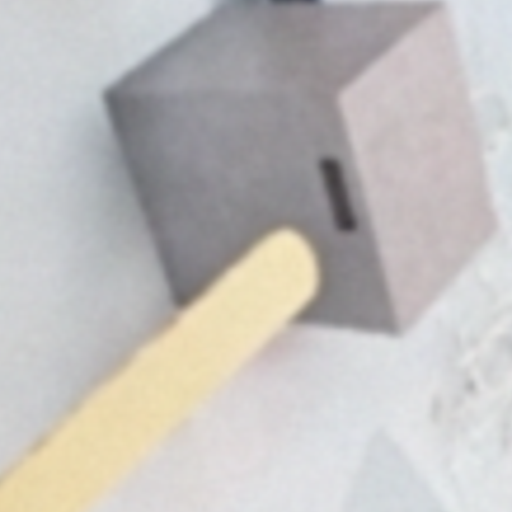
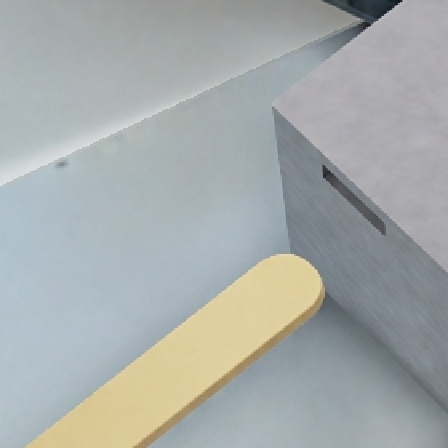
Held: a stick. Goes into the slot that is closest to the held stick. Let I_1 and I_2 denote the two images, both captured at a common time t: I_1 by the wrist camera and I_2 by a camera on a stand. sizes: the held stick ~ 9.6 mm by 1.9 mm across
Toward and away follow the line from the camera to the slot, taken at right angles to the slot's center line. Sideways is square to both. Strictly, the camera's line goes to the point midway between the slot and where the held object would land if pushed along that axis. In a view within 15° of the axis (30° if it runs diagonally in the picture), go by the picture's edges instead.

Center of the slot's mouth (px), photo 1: [337, 194]
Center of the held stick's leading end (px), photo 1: [304, 252]
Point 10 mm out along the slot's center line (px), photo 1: [298, 232]
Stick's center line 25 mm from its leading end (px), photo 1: [191, 358]
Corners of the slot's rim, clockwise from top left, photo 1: [316, 157], [338, 158], [358, 232], [337, 230]
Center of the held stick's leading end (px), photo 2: [312, 268]
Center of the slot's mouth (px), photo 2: [353, 199]
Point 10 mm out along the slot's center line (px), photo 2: [288, 250]
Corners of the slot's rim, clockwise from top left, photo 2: [321, 163], [385, 223], [385, 236], [322, 176]
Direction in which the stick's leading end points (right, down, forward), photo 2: [0.79, -0.61, 0.08]
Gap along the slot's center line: 9 mm
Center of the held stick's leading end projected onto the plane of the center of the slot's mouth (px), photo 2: [372, 220]
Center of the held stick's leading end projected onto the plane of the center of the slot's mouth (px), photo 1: [341, 217]
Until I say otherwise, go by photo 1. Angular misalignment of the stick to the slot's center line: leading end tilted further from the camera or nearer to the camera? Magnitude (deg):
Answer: Nearer, 0.7°
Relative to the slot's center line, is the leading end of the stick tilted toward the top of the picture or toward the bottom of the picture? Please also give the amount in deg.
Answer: Down, 1.0°
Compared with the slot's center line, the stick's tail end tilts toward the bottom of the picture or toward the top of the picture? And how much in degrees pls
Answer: Up, 1.0°
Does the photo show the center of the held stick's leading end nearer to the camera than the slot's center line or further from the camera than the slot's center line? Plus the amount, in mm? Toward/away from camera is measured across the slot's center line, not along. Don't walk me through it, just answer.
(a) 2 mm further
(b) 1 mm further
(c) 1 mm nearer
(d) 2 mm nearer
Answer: a
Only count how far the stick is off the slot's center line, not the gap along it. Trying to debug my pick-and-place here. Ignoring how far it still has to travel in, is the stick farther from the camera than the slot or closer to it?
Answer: Farther
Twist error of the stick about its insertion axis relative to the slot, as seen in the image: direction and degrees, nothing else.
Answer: counterclockwise 13.6°
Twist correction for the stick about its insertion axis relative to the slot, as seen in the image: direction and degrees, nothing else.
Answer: clockwise 13.6°
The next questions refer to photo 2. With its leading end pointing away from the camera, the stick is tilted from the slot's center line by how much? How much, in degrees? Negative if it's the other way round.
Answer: -1.2
